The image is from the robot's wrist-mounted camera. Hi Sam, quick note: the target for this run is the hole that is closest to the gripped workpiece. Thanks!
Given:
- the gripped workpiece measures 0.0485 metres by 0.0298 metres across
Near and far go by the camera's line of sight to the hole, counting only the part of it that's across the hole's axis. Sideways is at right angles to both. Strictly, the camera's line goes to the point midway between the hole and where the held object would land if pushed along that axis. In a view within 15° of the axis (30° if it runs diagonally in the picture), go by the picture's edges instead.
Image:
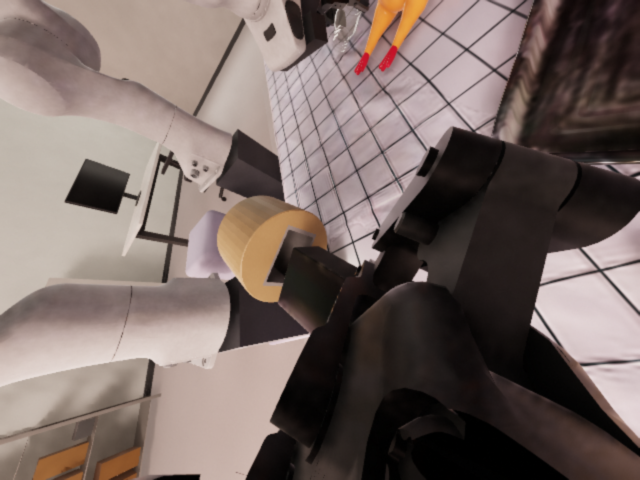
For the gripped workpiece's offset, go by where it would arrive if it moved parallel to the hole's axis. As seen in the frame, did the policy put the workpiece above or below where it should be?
Below
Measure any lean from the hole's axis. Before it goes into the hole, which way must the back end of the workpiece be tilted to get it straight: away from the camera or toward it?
The back end must be tilted 5° toward the camera.
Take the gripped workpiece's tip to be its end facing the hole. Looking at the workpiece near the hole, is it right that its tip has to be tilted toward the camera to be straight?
No
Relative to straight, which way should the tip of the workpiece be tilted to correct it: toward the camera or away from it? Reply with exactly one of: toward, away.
away
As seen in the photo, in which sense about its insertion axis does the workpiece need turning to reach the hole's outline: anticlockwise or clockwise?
clockwise
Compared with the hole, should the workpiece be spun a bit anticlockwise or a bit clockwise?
clockwise
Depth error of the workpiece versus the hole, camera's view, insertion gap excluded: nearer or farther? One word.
nearer
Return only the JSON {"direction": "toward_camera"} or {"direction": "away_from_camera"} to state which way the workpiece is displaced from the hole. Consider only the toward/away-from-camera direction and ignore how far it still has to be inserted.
{"direction": "toward_camera"}
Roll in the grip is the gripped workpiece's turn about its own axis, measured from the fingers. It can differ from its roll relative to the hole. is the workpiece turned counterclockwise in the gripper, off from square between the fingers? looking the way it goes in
yes
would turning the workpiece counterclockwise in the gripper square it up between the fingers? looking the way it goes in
no
